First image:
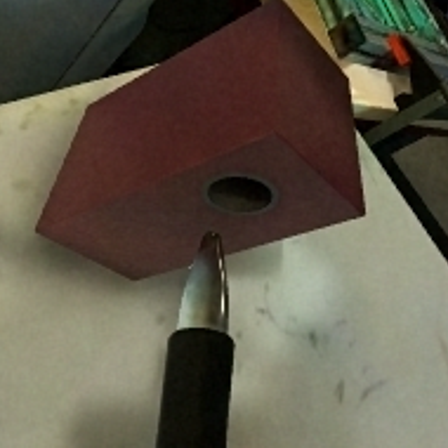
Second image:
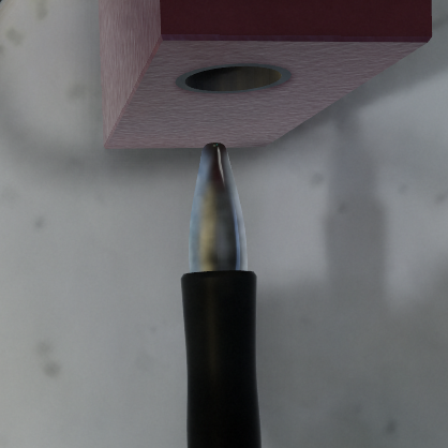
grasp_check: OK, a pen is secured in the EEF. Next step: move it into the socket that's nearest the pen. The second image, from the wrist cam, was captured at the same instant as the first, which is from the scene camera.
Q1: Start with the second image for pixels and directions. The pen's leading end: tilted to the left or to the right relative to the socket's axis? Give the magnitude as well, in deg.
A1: left, 1°
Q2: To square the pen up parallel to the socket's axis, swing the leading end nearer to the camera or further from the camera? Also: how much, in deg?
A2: nearer, 3°
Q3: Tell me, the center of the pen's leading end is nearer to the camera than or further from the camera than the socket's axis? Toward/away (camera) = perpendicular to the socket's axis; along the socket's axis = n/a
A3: further
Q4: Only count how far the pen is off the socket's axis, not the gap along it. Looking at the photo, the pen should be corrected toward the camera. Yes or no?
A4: Yes
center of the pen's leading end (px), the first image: [212, 234]
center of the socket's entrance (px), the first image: [239, 195]
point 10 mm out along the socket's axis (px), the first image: [235, 240]
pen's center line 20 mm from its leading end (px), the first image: [201, 345]
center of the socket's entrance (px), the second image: [232, 79]
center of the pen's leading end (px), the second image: [214, 144]
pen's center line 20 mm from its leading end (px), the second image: [219, 279]
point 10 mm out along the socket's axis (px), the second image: [234, 150]
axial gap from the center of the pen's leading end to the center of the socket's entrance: 8 mm
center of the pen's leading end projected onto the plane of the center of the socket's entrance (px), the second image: [212, 87]
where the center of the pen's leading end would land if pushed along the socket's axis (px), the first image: [217, 197]
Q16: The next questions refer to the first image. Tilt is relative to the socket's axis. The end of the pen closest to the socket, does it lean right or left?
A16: It leans left.
